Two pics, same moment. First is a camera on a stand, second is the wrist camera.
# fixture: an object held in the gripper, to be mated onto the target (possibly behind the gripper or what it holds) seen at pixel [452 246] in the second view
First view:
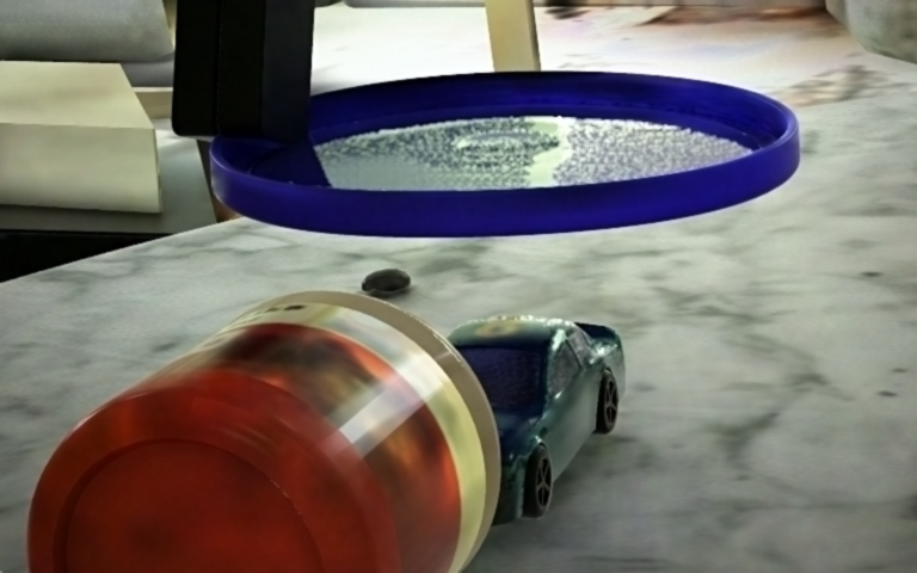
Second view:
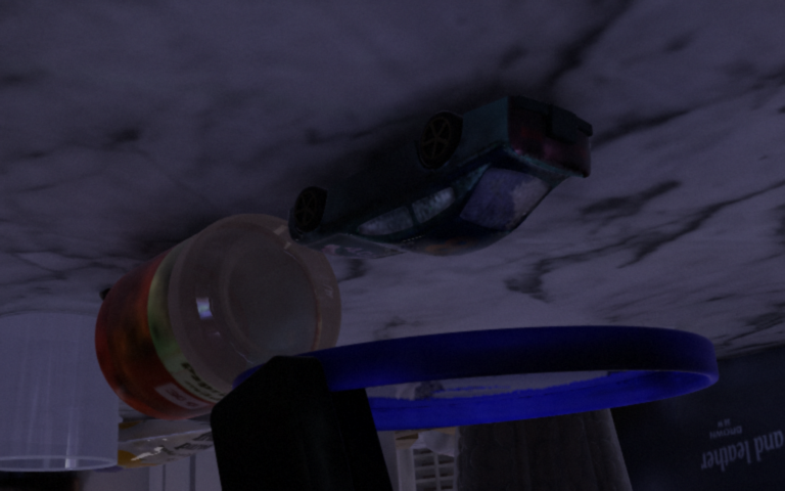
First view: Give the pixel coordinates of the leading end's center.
(505, 172)

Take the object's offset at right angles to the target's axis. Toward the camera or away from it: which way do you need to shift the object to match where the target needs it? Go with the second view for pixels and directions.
Toward

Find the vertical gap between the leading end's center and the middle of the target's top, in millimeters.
23.9

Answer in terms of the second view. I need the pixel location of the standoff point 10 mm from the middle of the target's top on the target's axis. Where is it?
(457, 295)

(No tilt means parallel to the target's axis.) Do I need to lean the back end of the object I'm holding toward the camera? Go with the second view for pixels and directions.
Yes.

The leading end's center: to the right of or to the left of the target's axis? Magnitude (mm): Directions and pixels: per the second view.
0.8 mm right

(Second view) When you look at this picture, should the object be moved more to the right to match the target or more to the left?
left

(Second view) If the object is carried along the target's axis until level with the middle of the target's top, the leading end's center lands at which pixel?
(456, 248)

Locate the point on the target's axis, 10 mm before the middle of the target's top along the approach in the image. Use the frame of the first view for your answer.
(501, 261)

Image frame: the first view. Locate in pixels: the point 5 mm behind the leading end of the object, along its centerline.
(503, 139)

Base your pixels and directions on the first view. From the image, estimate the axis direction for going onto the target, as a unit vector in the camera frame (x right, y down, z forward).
[0.06, 0.97, 0.24]

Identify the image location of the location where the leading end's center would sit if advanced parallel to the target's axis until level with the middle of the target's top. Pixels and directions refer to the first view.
(514, 326)

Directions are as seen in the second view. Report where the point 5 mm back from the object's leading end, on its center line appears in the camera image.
(470, 395)

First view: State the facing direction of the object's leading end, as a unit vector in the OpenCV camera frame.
[0.05, 0.96, 0.27]

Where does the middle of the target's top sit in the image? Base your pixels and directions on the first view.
(504, 325)

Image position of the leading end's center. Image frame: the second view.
(467, 368)

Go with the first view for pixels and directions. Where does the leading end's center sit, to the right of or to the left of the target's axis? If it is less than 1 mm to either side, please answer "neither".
Right

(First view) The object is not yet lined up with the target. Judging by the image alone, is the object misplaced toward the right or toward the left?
Toward the right

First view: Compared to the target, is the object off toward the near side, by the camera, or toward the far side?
Toward the near side, 1.0 mm.
